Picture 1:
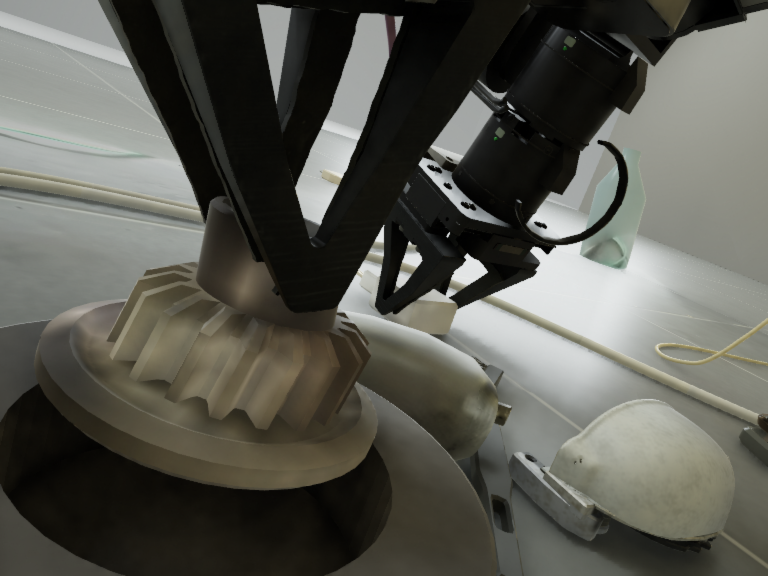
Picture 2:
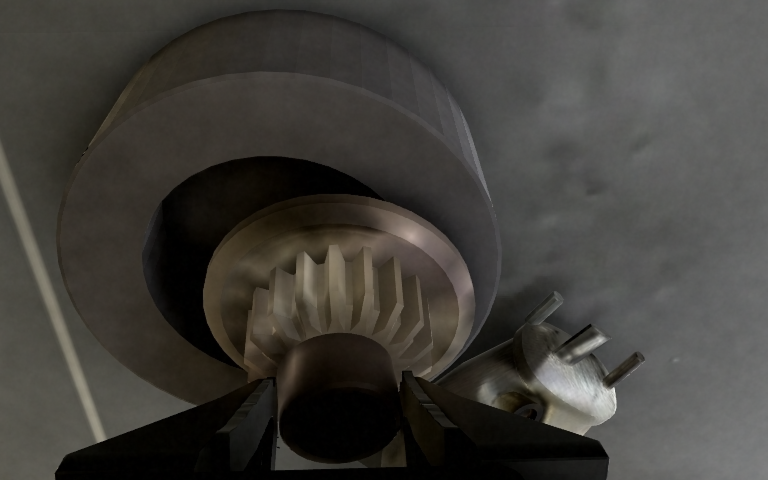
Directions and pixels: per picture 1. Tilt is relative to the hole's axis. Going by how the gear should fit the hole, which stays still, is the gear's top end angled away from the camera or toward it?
The top end is angled 2 degrees away from the camera.
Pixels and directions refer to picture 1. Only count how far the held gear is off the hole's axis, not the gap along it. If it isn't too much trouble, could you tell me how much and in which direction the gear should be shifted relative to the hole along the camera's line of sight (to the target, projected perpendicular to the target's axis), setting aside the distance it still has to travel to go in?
17.4 mm toward the camera
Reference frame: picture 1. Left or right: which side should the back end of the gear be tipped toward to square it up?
Left
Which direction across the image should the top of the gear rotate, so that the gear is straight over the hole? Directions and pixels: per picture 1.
Left
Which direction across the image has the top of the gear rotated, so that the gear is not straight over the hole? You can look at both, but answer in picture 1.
Right
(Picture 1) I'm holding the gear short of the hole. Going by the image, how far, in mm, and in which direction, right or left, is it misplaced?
3.1 mm, left
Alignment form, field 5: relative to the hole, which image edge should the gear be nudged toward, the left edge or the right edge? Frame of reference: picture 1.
Right edge
